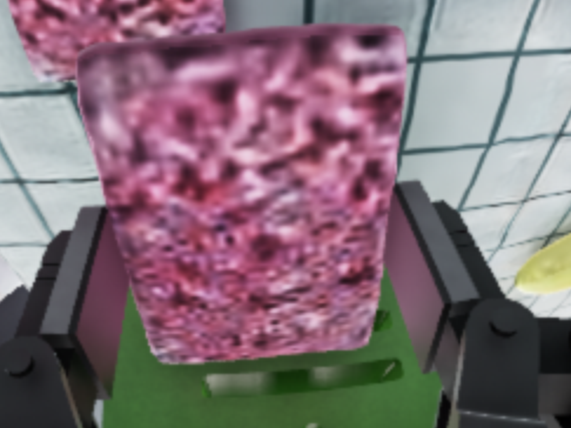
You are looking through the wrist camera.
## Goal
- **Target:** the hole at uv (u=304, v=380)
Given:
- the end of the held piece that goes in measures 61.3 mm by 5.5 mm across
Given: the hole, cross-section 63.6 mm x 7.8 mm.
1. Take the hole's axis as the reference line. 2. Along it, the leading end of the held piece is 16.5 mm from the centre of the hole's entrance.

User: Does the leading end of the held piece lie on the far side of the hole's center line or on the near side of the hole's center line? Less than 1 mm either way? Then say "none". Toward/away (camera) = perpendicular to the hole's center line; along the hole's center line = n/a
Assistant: none
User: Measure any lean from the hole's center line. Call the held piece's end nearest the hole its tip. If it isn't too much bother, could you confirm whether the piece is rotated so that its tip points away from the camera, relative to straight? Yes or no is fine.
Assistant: No
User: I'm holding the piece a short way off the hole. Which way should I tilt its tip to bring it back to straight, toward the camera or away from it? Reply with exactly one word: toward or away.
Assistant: away
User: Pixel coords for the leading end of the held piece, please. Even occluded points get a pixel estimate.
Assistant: (263, 353)
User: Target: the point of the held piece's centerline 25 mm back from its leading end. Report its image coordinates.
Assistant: (259, 299)
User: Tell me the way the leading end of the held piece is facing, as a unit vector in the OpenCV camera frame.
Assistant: [0.03, 0.89, 0.46]
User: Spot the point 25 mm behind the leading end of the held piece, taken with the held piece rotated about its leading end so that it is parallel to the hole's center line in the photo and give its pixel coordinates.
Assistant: (266, 321)
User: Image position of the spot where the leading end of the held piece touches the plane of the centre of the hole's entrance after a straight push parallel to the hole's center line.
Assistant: (261, 370)
